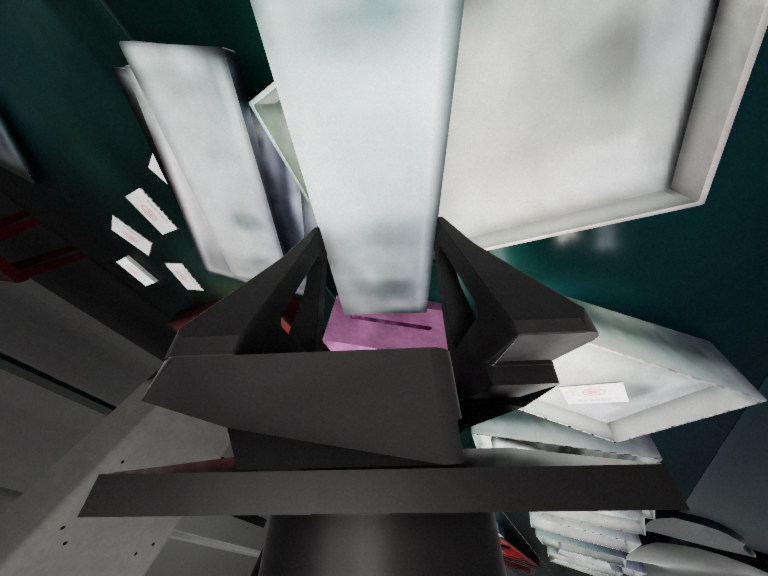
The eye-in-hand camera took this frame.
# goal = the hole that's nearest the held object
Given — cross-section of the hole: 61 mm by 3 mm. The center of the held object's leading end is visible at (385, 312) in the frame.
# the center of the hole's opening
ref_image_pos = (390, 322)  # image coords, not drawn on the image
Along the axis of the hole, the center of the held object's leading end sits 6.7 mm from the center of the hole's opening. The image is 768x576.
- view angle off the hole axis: 23°
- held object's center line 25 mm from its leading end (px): (383, 288)
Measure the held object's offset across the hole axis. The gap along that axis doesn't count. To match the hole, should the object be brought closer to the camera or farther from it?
Closer
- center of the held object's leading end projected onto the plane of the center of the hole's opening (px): (385, 316)
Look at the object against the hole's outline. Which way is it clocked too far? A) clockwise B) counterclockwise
B
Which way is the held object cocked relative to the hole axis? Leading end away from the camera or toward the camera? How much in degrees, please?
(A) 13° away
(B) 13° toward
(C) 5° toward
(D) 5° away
B
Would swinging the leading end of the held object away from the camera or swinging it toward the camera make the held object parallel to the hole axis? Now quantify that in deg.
13° away
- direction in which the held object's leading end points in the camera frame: [0.06, 0.69, 0.72]
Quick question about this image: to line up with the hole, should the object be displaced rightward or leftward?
It should be displaced rightward.
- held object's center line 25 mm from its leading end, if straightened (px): (384, 295)
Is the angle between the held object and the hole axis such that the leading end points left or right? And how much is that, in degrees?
1° right
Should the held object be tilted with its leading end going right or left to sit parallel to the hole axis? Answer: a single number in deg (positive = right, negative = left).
-1
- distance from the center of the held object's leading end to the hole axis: 6 mm
